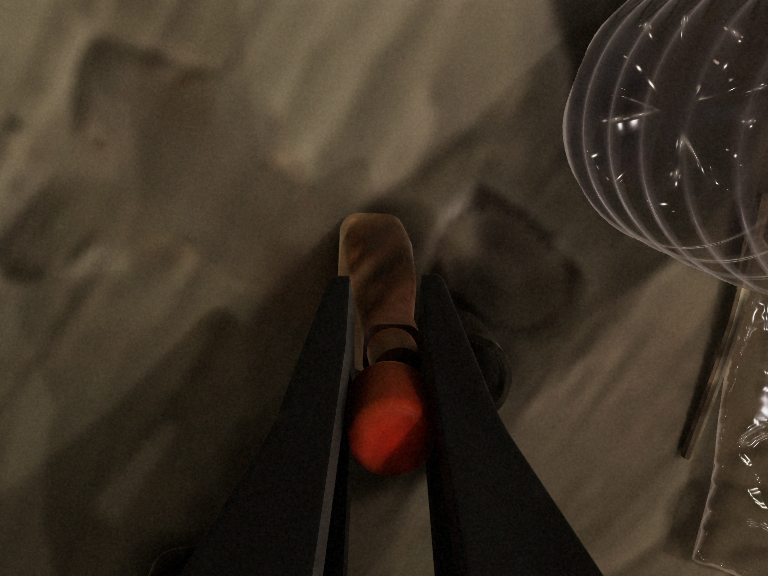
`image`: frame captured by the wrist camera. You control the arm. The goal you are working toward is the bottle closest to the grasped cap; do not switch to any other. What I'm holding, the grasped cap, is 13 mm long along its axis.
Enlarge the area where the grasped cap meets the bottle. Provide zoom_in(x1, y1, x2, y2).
zoom_in(270, 280, 470, 480)
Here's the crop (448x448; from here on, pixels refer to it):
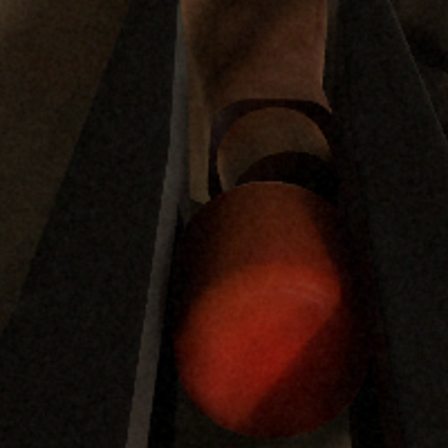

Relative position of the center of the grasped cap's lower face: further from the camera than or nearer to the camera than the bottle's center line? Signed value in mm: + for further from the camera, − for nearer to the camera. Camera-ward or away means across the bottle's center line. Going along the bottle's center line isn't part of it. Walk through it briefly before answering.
Leading end at (266, 260), bottle at (288, 207)
Gap along the axis ≈ 13.0 mm
Pushed straight on, it lands at (245, 183)
Its miss has a component of 35.5 px nearer to the camera
Scale that way ≈ 11.92 px/mm
Offset = 35.5 / 11.92 = 3.0 mm
=> -3.0

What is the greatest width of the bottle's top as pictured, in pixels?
121 px

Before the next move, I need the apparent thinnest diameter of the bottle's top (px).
109 px

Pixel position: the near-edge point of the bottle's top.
(272, 153)

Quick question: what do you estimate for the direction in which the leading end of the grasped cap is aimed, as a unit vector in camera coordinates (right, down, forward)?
[-0.02, -0.30, 0.95]

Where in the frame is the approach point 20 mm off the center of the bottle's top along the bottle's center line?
(331, 337)

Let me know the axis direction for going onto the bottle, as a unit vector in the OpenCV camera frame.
[-0.12, -0.30, 0.95]

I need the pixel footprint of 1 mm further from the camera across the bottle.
11.8
